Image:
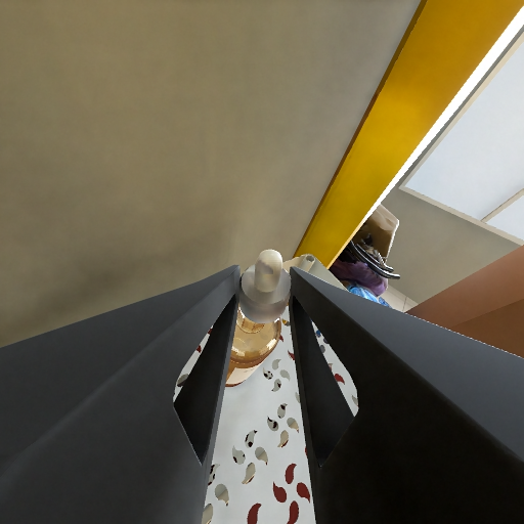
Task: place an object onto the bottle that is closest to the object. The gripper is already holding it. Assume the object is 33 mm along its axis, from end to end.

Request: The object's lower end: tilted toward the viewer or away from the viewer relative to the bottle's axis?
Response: Away

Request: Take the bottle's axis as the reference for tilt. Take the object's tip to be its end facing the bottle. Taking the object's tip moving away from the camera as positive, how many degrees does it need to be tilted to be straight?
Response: -6°

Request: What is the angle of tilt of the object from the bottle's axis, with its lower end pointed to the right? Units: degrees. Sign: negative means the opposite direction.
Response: 10

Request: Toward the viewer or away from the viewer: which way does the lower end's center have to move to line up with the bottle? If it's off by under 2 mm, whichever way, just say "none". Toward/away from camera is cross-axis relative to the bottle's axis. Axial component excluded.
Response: Away

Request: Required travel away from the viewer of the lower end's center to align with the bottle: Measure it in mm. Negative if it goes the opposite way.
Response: 6.1

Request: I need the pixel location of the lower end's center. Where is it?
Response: (262, 300)

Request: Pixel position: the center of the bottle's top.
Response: (255, 308)

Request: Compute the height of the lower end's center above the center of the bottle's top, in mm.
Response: 22.4

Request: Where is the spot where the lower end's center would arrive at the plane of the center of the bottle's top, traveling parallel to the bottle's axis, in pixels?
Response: (255, 318)

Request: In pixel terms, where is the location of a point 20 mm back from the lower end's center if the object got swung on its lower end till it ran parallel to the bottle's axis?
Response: (272, 276)
